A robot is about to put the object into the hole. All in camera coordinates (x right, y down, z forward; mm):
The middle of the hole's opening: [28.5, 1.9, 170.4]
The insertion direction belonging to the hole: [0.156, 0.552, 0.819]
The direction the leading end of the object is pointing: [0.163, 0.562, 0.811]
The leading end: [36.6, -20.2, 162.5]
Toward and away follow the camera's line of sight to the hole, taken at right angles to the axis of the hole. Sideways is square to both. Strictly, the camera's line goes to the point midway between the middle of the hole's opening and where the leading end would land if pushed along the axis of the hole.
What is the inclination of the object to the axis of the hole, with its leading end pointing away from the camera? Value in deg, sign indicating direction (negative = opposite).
-1

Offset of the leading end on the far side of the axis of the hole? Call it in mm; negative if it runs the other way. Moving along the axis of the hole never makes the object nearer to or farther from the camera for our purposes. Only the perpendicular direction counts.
15.0

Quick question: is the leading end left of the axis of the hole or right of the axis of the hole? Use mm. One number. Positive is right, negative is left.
9.3

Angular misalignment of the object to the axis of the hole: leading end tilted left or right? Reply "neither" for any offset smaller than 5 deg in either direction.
neither
